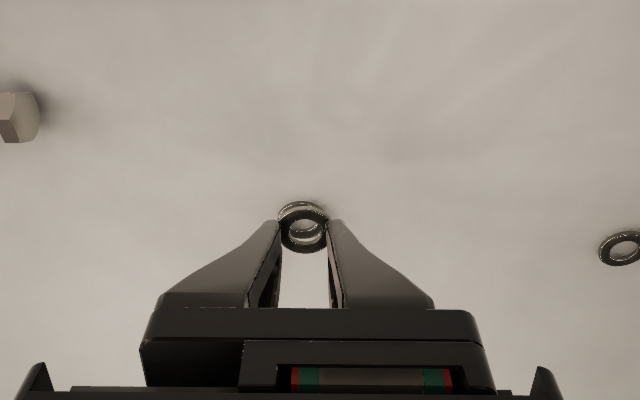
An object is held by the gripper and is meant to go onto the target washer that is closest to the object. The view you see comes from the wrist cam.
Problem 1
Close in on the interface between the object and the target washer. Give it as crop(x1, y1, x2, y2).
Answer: crop(180, 40, 410, 270)
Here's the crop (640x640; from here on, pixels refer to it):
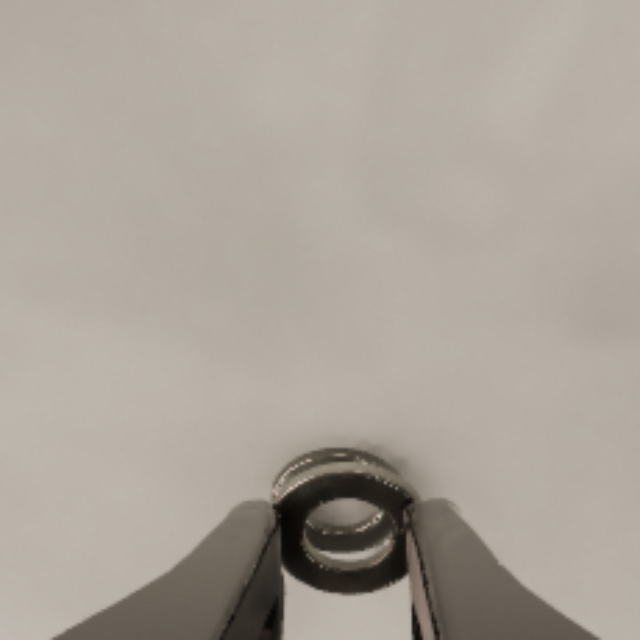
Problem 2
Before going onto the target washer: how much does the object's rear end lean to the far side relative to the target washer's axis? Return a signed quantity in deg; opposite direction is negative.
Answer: -5.7
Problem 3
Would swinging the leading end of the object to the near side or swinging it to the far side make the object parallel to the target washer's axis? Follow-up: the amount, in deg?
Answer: 5.7 degrees to the near side
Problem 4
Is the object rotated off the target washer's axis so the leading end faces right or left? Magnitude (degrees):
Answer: 0.4 degrees left
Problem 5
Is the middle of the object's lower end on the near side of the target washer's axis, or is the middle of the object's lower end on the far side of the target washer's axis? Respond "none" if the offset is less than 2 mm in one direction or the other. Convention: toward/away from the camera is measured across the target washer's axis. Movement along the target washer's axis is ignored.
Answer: Near side
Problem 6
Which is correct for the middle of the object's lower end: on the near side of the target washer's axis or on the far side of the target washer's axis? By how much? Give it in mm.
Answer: 23 mm to the near side
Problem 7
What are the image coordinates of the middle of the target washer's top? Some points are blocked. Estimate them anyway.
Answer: [339, 507]
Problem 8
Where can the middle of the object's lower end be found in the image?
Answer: [348, 525]
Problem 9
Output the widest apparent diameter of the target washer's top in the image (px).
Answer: 139
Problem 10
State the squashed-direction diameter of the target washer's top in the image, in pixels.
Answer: 98
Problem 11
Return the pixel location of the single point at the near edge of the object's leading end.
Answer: [351, 460]
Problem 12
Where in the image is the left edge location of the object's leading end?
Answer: [267, 521]
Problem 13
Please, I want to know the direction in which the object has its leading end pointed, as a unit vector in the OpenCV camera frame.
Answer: [0.00, -0.60, 0.80]
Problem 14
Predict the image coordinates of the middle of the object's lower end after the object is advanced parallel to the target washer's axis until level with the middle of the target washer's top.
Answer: [355, 382]
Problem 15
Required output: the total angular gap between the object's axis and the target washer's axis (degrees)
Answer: 5.7
